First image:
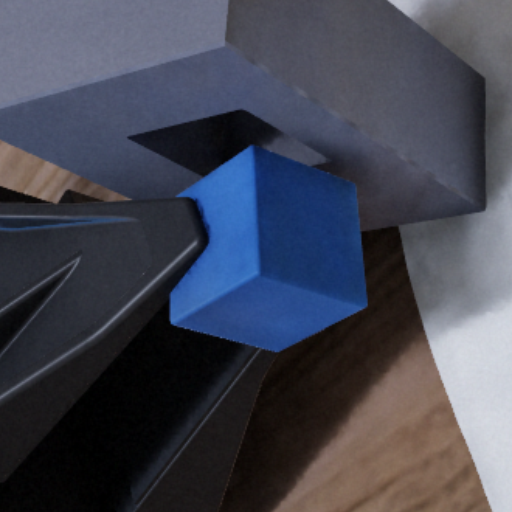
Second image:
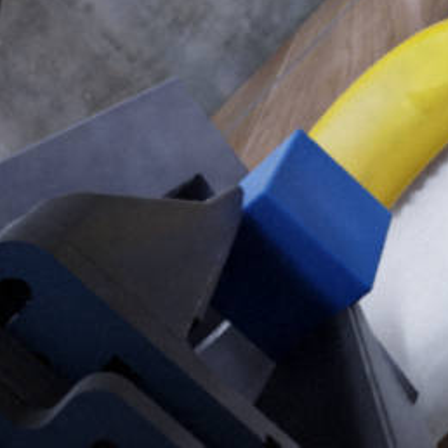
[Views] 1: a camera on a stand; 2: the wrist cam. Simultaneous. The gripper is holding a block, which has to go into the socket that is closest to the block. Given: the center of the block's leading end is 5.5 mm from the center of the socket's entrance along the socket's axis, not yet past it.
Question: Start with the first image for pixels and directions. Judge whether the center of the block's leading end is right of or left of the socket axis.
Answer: Right

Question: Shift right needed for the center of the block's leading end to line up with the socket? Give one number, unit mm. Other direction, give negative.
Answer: -6.8

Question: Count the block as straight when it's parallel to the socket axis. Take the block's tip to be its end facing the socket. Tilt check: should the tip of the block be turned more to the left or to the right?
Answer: right

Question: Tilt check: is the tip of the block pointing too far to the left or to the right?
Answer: left

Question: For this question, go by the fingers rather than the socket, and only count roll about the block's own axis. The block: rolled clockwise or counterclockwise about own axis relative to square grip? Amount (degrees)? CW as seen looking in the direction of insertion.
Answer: 0°

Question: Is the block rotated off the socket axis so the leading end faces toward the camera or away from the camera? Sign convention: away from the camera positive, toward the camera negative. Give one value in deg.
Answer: +9

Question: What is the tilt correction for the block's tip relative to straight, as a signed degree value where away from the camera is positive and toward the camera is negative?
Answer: -9°

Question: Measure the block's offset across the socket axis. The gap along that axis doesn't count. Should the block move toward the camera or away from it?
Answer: toward

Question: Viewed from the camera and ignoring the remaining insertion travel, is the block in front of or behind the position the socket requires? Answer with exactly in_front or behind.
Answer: behind

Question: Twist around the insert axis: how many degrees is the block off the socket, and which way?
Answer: 14°, counterclockwise

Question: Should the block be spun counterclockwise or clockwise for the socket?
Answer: Clockwise
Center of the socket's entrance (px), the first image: [229, 149]
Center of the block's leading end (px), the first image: [262, 190]
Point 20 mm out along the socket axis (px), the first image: [220, 251]
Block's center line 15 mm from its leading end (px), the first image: [266, 262]
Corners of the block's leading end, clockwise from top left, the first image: [168, 199], [252, 142], [357, 182], [271, 233]
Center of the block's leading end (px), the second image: [246, 279]
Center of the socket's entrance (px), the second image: [198, 257]
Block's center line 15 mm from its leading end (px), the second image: [296, 235]
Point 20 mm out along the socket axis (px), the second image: [256, 210]
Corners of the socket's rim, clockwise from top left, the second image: [106, 232], [199, 172], [280, 279], [196, 355]
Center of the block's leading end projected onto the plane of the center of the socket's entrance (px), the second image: [230, 291]
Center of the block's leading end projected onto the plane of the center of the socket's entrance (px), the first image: [264, 164]

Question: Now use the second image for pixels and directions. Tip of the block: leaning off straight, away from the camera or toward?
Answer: Toward

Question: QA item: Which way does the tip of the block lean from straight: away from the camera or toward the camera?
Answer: The tip leans 11° toward the camera.

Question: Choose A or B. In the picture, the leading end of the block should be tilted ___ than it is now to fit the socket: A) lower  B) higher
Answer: B

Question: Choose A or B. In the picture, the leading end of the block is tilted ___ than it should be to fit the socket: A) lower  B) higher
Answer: A
